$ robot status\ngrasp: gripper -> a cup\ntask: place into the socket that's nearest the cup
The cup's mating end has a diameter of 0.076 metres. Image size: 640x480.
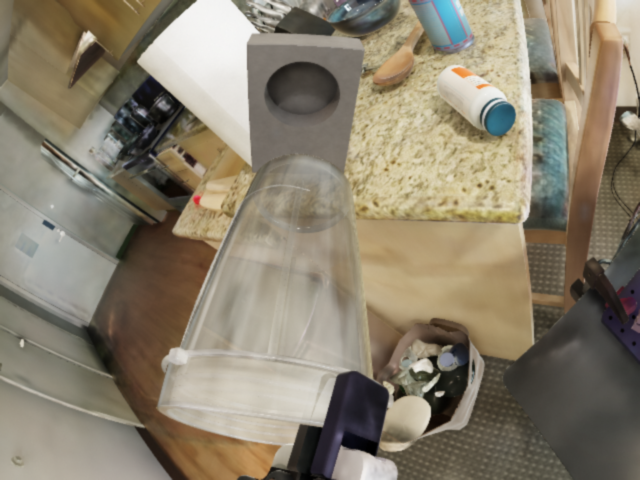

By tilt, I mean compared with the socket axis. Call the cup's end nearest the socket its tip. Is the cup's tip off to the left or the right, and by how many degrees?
The right, 6°
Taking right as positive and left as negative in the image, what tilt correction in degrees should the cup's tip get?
-6°
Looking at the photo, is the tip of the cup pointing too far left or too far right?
It's pointing too far right.
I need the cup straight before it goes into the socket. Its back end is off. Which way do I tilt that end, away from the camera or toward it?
Away from the camera.
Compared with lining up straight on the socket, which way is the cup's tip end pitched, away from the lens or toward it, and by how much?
Away from the lens, 2°
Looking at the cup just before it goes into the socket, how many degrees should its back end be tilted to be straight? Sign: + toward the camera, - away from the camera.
-2°
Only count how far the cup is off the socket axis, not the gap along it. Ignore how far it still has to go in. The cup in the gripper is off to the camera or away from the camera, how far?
To the camera, 3.8 mm.
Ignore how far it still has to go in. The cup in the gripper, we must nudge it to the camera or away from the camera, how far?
Away from the camera, 3.8 mm.
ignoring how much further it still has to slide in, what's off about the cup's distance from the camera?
it's too close
